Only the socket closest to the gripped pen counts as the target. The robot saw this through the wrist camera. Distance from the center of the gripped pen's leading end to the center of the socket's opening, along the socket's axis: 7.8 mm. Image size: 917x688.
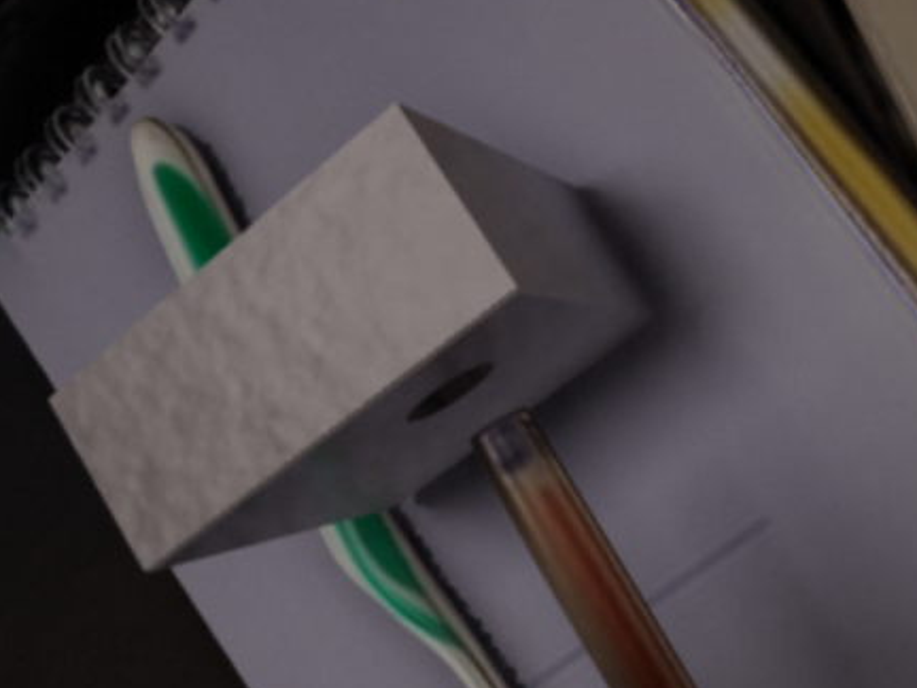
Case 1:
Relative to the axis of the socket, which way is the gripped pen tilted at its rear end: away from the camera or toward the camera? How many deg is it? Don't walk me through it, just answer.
1° toward
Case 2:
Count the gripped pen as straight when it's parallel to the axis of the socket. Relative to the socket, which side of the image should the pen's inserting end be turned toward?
Left
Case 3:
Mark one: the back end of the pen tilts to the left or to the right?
left
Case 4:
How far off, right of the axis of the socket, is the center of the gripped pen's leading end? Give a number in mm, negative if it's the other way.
+3
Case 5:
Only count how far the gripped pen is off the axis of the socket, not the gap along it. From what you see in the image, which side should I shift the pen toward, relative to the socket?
The left
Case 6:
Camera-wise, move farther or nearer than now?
Farther
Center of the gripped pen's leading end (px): [497, 424]
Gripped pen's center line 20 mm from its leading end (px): [572, 551]
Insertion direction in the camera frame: [-0.54, -0.82, 0.18]
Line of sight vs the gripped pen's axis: 79°
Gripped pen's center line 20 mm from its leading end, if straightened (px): [577, 548]
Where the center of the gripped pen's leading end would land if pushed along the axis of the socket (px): [467, 377]
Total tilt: 2°
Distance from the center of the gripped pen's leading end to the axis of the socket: 4 mm
